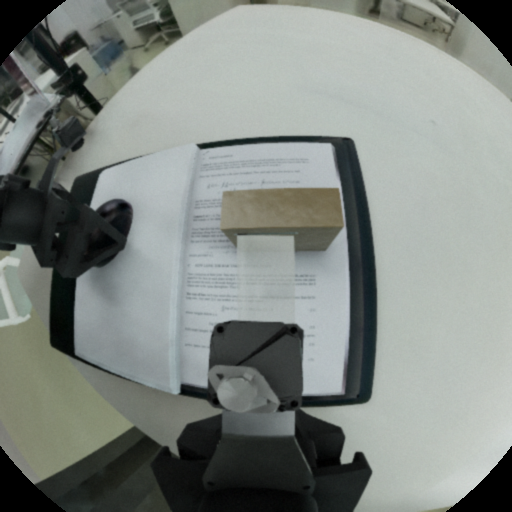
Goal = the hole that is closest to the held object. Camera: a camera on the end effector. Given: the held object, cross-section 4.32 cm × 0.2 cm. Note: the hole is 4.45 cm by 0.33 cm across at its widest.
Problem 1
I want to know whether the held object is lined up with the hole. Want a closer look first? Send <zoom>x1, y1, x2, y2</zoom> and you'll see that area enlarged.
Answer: <zoom>210, 220, 340, 350</zoom>
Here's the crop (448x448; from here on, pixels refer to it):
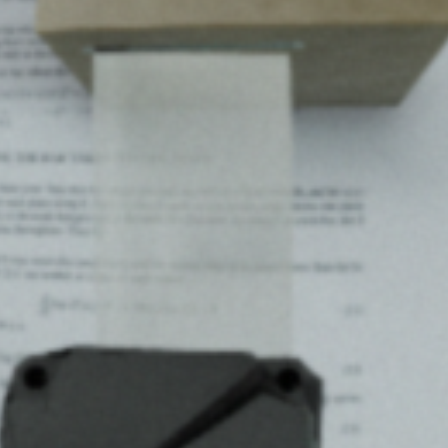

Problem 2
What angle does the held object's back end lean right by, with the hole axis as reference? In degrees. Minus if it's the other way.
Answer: 1

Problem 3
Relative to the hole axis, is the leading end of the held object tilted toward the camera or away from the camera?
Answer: Toward

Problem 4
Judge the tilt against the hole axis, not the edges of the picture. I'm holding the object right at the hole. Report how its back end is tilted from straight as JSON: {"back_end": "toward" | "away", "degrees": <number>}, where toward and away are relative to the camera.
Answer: {"back_end": "away", "degrees": 8}

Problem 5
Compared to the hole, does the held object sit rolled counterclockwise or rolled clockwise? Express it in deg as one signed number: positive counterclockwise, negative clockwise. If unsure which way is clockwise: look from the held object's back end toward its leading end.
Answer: -12

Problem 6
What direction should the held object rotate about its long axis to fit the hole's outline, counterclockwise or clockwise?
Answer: Counterclockwise

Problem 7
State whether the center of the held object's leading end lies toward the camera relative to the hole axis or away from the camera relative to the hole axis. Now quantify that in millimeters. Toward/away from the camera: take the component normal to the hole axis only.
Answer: Can't tell exactly from this view: somewhere between 8 mm toward and 3 mm away. I'd look again from closer, or from another side.

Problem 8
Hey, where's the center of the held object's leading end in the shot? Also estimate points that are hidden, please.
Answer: (192, 54)

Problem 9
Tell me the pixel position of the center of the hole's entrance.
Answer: (191, 47)

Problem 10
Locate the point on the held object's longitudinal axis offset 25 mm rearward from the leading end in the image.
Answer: (193, 169)

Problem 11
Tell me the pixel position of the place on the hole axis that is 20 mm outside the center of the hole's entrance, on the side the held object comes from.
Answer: (191, 137)

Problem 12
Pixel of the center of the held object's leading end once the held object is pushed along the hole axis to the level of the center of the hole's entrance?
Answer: (192, 47)

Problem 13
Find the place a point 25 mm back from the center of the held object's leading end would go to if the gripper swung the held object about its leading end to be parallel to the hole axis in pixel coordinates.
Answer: (191, 167)

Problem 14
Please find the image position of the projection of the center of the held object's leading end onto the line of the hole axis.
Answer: (191, 53)
